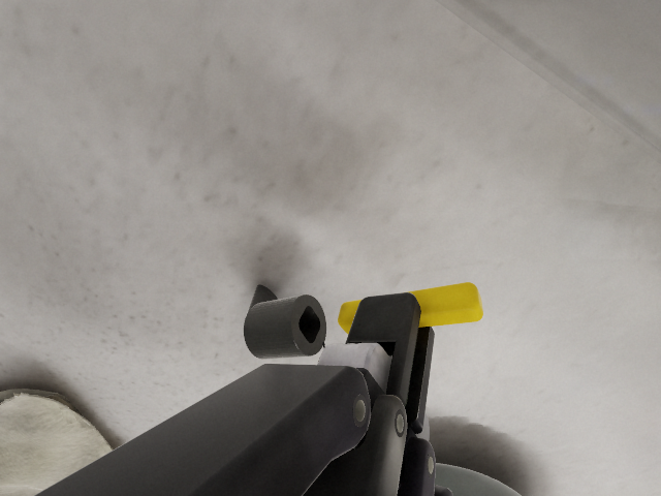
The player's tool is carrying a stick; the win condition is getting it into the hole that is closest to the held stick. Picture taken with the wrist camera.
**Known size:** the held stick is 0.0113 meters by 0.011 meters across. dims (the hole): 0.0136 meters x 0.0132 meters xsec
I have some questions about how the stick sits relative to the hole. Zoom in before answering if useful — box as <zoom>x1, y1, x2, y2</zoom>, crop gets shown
<zoom>210, 190, 430, 410</zoom>
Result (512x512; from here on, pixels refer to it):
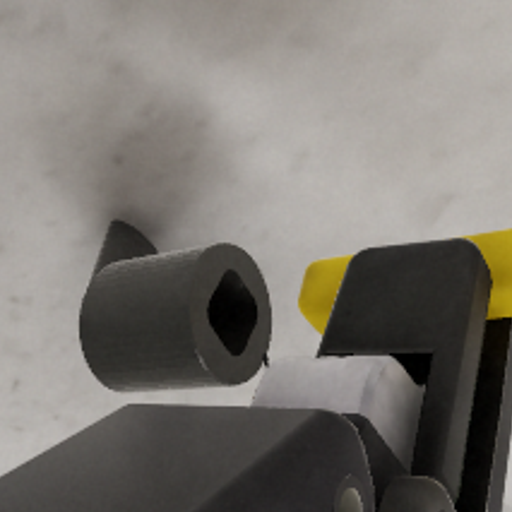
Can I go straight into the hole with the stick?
No. Twist the stick 11° clockwise, as seen from its tail end. Then slide it straight in.
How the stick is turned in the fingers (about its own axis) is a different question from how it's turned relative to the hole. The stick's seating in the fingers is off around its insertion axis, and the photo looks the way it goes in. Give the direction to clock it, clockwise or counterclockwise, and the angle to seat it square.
clockwise, 6°
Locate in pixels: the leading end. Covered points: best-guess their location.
[309, 299]
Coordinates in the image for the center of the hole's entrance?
[233, 312]
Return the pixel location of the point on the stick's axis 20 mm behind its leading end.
[415, 285]
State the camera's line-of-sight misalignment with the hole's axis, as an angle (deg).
54
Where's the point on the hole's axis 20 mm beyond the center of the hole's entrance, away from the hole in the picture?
[326, 300]
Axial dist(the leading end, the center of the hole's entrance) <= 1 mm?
no
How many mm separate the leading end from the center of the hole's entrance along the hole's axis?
16.8 mm
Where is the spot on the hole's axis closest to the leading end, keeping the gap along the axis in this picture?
[310, 302]
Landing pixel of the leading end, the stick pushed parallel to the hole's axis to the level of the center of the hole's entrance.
[233, 309]
